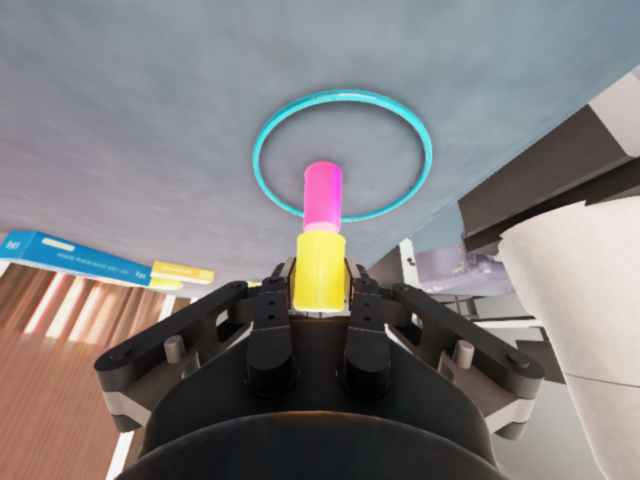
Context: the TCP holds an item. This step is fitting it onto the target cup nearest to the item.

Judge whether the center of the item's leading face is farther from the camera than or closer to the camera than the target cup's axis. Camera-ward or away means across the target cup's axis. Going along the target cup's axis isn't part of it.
Farther
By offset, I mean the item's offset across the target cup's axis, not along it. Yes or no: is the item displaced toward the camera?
No
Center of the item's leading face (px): (321, 240)
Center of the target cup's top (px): (321, 231)
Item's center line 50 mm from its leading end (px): (318, 308)
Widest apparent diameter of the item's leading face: 48 px
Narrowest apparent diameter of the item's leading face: 19 px
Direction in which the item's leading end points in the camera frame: [0.04, -0.92, 0.39]
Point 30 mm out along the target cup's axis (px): (320, 269)
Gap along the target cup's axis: 6.1 mm
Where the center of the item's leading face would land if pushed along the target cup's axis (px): (321, 233)
